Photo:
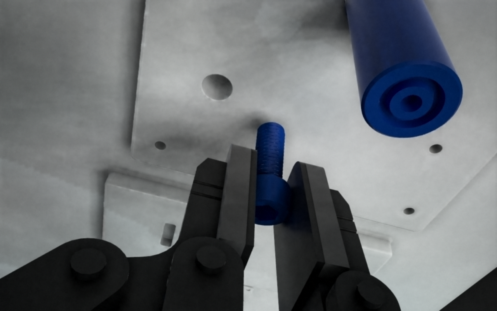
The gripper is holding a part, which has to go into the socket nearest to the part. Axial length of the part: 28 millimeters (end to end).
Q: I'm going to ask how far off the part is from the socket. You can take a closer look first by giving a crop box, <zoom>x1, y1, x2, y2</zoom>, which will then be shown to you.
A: <zoom>170, 40, 380, 250</zoom>
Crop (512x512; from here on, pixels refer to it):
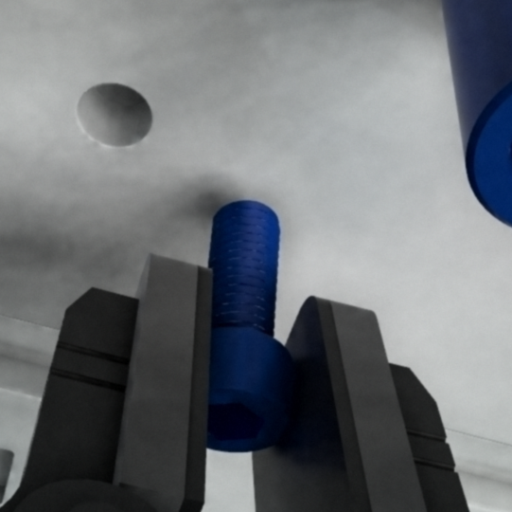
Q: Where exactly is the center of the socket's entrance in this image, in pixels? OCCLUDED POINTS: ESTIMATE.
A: (114, 116)
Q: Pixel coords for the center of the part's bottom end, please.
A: (246, 223)
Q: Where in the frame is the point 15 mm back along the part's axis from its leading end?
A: (238, 322)
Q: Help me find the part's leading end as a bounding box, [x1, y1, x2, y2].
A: [212, 200, 280, 246]
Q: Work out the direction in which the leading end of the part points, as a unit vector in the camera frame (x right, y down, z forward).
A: [0.10, -0.77, 0.63]
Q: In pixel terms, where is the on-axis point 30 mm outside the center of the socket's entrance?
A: (67, 291)
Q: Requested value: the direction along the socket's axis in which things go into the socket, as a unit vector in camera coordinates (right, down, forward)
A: [0.10, -0.69, 0.72]
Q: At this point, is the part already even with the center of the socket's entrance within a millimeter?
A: no
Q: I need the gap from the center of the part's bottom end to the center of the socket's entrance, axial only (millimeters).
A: 6 mm
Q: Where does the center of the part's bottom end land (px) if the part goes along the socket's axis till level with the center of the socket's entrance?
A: (249, 194)
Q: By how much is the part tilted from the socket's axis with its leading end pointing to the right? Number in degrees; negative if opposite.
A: -1
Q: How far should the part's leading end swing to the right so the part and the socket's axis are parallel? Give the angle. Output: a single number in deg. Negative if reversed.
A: 1
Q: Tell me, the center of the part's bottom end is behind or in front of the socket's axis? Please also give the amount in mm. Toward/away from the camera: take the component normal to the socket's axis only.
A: behind, 8 mm
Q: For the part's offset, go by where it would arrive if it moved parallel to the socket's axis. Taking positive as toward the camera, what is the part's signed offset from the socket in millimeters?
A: -8 mm
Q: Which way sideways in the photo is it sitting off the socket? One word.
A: right
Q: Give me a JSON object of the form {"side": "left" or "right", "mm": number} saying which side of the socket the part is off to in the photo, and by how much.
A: {"side": "right", "mm": 18}
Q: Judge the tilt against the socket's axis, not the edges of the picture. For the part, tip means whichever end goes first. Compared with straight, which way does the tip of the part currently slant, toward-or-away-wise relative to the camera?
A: Toward the camera
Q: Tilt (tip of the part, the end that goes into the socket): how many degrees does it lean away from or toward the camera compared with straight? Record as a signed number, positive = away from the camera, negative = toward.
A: -7°
